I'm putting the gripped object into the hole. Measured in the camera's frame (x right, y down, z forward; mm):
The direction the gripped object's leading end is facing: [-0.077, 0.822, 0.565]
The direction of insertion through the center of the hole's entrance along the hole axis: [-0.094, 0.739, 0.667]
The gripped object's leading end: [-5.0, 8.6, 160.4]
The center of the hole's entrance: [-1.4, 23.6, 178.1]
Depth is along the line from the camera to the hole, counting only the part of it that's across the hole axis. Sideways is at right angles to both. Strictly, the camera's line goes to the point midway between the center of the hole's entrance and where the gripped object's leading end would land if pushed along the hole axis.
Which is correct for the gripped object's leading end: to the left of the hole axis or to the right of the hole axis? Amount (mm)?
5.4 mm left
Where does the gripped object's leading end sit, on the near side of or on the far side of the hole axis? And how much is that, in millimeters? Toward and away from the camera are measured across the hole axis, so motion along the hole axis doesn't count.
3.5 mm to the near side
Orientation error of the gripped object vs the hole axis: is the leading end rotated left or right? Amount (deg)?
2 degrees right
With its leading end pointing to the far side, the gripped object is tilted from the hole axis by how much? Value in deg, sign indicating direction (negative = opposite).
-7
